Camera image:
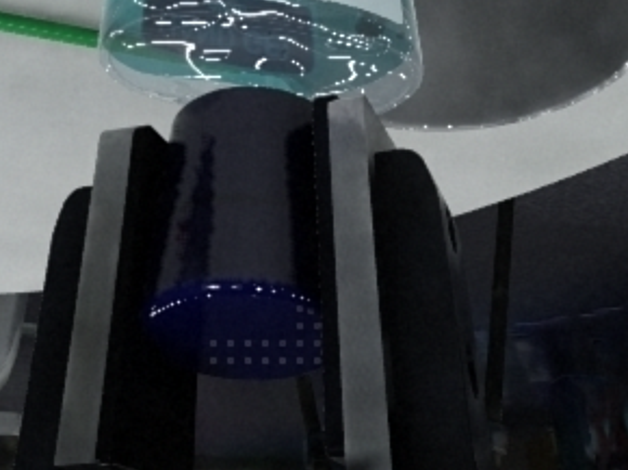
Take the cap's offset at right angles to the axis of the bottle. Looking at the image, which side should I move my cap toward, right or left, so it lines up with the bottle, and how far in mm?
Right, 1.5 mm
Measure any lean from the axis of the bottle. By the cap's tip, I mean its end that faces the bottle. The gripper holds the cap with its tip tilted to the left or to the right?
The tip is tilted to the right.
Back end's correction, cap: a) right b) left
a
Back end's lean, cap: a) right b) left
b
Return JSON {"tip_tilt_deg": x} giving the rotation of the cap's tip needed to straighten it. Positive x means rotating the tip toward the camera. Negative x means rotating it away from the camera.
{"tip_tilt_deg": 9.8}
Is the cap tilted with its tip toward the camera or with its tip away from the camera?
It's tilted 9.8° with its tip away from the camera.
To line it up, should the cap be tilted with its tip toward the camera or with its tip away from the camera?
Tilt it 9.8° with its tip toward the camera.
